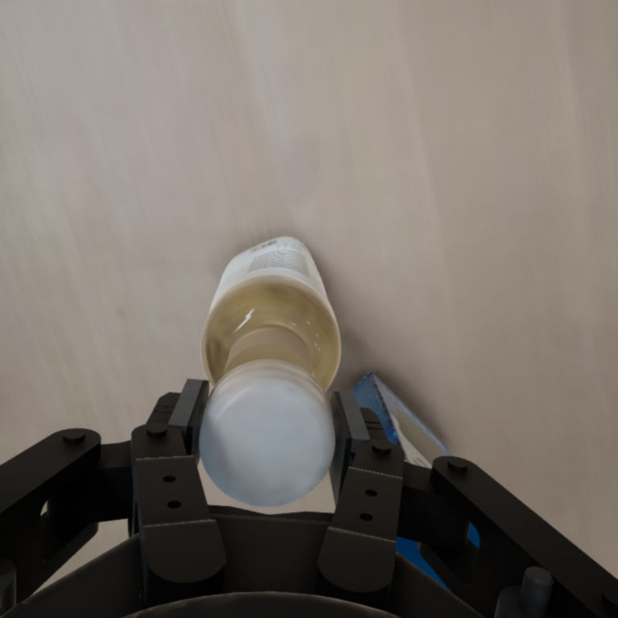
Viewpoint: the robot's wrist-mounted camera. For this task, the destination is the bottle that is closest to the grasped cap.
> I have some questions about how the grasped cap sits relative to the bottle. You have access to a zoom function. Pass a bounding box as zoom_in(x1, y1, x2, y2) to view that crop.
zoom_in(150, 260, 380, 490)
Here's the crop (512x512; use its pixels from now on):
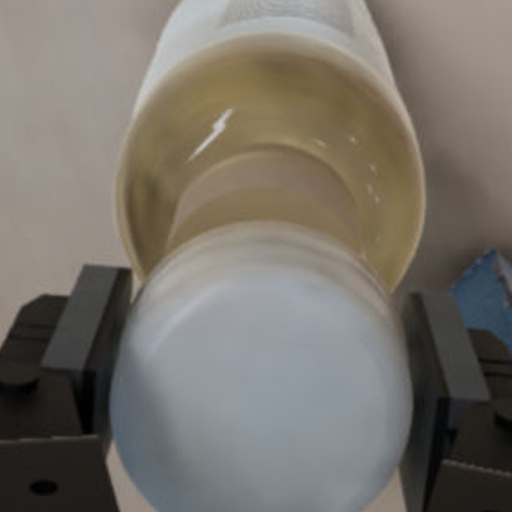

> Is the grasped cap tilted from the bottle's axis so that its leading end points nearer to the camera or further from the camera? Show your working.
Leading end at (264, 358)
20 mm back along its center line: (261, 413)
If it were straight, that would be at (259, 426)
The difference has a component of 12.8 px nearer to the camera
At about 7.0 px/mm, that's 12.8 / 7.0 = 1.8 mm
Its tail end leans asin(1.8 / 20) = 5° that way, so its leading end points further from the camera
Final answer: further

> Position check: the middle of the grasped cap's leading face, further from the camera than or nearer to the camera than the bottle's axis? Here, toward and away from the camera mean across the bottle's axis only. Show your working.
Leading end at (264, 358), bottle at (263, 285)
Gap along the axis ≈ 34.7 mm
Pushed straight on, it lands at (269, 267)
Its miss has a component of 17.6 px nearer to the camera
Scale that way ≈ 5.5 px/mm
Offset = 17.6 / 5.5 = 3.2 mm
Final answer: nearer

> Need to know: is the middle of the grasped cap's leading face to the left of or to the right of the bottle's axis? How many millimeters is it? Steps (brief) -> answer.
Leading end at (264, 358), bottle at (263, 285)
Gap along the axis ≈ 34.7 mm
Pushed straight on, it lands at (269, 267)
Its miss has a component of 5.0 px to the right
Scale that way ≈ 5.91 px/mm
Offset = 5.0 / 5.91 = 0.8 mm
Final answer: right, 0.8 mm

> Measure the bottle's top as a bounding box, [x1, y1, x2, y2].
[159, 186, 367, 379]

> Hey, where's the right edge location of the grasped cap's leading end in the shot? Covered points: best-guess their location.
(405, 366)

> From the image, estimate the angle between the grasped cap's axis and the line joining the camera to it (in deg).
21 deg

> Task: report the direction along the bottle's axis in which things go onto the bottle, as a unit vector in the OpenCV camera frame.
[-0.04, -0.26, 0.96]

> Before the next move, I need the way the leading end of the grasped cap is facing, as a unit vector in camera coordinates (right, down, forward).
[-0.05, -0.17, 0.98]
